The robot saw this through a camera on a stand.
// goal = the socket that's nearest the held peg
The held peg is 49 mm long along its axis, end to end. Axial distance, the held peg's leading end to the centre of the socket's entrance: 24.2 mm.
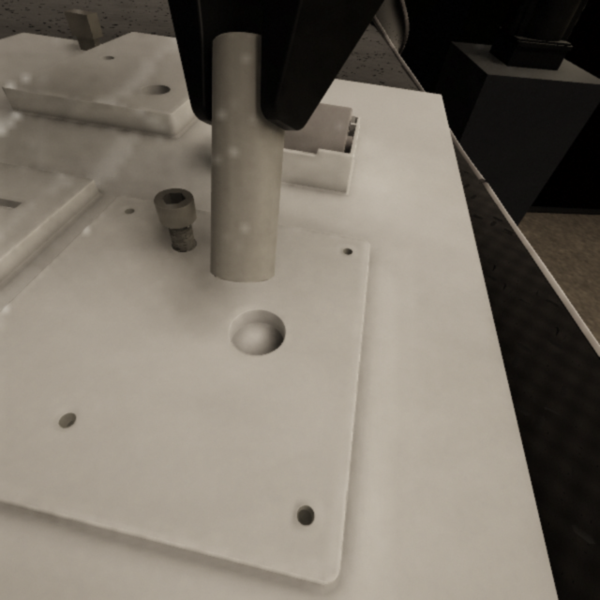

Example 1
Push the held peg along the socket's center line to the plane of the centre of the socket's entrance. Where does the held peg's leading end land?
[246, 330]
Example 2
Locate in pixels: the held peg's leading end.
[242, 274]
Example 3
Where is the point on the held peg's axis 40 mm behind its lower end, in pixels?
[250, 96]
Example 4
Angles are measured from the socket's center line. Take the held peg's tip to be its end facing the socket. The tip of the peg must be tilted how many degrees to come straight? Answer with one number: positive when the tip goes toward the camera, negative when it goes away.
-29.1°
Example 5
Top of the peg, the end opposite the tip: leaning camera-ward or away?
Away
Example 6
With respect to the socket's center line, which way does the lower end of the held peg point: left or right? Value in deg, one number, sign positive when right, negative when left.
-5.3
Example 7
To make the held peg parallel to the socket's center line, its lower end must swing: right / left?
Right
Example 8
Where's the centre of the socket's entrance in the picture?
[257, 330]
